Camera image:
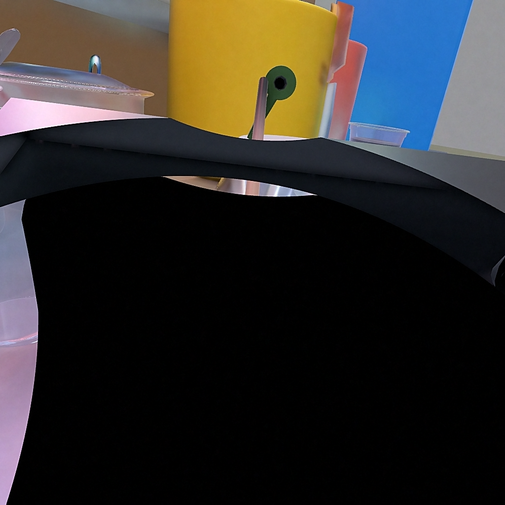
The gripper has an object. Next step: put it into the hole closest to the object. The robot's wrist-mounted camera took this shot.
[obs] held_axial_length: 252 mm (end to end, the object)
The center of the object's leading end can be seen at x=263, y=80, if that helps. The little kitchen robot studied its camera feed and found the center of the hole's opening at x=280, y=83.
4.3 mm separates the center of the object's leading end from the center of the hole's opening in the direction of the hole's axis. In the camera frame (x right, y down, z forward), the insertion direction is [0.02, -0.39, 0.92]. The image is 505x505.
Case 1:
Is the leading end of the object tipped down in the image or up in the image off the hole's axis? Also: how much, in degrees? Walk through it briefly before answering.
Leading end at x=263, y=80
50 mm back along its center line: x=257, y=140
If it were straight, that would be at x=264, y=78
The difference has a component of 62.5 px down in the image
At about 2.46 px/mm, that's 62.5 / 2.46 = 25.4 mm
Its tail end leans asin(25.4 / 50) = 31° that way, so its leading end points up in the image
So: 31° up

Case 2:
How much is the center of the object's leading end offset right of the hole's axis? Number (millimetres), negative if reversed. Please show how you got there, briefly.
Leading end at x=263, y=80, hole at x=280, y=83
Gap along the axis ≈ 4.3 mm
Pushed straight in, it lands at x=263, y=81
Its miss has a component of 16.9 px left
Scale that way ≈ 1.85 px/mm
Offset = 16.9 / 1.85 = 9.1 mm
So: -9.1
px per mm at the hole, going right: 1.9
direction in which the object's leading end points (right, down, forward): [0.07, -0.80, 0.60]
